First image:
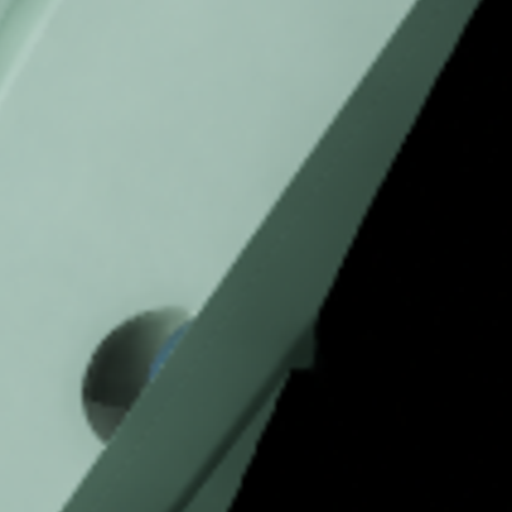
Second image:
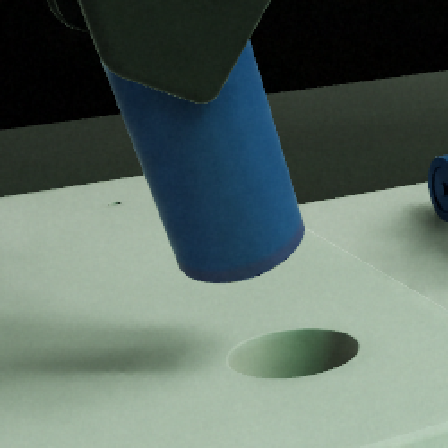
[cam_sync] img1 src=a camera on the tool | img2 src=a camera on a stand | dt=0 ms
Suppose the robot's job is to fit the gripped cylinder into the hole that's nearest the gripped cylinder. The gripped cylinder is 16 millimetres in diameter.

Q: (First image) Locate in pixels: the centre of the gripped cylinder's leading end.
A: (229, 393)
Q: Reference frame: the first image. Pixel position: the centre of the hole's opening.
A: (163, 385)
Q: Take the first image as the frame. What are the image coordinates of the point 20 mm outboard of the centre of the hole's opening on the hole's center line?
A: (222, 470)
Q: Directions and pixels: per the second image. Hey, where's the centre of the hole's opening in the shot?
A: (293, 351)
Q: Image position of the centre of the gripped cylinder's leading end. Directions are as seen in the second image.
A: (242, 245)
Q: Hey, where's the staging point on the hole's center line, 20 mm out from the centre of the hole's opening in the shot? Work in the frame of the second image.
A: (279, 202)
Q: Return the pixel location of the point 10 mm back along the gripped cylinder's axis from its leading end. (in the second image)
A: (219, 177)
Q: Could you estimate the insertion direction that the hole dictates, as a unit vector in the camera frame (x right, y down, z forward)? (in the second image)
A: [0.05, 0.96, 0.27]
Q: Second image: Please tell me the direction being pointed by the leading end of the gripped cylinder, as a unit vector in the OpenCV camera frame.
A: [0.16, 0.81, 0.56]
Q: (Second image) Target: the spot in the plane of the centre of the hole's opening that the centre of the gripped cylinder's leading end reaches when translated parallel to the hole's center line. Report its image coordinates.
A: (254, 364)
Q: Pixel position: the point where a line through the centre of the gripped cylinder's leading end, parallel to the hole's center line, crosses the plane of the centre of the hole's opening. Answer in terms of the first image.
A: (181, 333)
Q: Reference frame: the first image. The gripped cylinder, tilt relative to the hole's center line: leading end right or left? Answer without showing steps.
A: right
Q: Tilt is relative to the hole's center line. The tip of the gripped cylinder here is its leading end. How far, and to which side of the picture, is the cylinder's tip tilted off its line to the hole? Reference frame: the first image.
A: 3° to the right
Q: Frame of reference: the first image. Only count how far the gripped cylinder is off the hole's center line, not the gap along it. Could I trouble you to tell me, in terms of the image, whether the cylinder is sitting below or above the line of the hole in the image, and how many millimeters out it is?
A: Above, 5.5 mm
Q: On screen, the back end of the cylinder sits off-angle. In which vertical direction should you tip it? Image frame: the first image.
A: Down
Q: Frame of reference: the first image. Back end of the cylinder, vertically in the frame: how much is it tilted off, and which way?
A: 20°, up
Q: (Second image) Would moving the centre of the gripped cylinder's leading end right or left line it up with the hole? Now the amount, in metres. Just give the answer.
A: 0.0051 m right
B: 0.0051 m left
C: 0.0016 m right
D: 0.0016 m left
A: A
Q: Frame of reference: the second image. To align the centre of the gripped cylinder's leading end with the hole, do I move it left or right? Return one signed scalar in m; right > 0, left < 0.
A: 0.0051
